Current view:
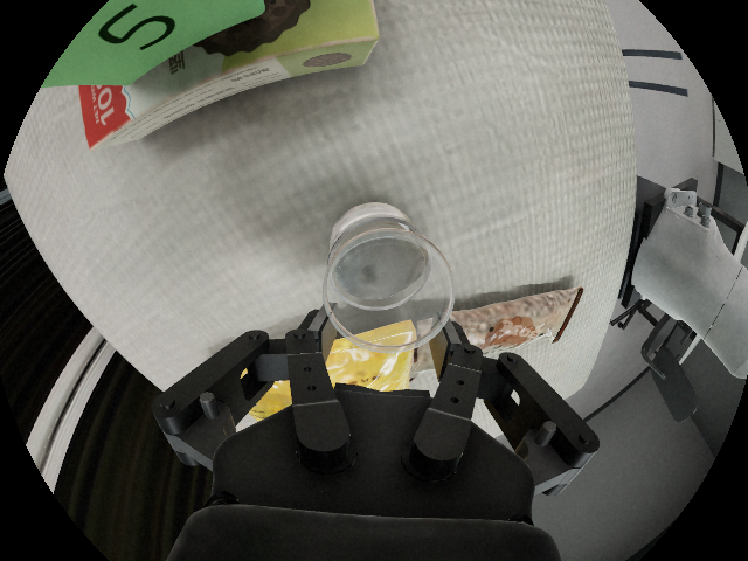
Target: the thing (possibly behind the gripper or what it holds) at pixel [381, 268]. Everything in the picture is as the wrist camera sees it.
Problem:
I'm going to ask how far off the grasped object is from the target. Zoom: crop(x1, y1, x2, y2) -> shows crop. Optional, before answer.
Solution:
crop(250, 150, 480, 380)
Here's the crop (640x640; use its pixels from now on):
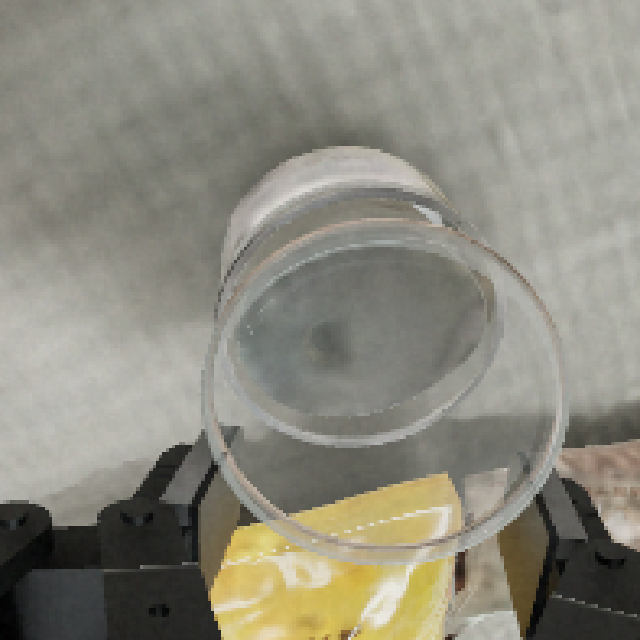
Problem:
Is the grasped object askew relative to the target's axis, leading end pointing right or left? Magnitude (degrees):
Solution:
right, 8°
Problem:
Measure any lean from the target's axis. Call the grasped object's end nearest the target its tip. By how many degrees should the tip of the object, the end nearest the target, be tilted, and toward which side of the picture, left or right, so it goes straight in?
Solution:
8° to the left
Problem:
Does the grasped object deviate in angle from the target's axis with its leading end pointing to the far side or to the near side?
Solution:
far side
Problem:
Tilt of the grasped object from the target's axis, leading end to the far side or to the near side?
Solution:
far side
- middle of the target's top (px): [365, 331]
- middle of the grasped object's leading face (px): [385, 398]
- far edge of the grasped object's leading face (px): [426, 544]
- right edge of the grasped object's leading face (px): [562, 350]
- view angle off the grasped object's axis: 24°
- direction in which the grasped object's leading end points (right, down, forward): [0.07, -0.36, 0.93]
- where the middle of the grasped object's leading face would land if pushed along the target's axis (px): [364, 335]
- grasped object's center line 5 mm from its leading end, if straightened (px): [390, 415]
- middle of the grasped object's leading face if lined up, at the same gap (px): [385, 394]
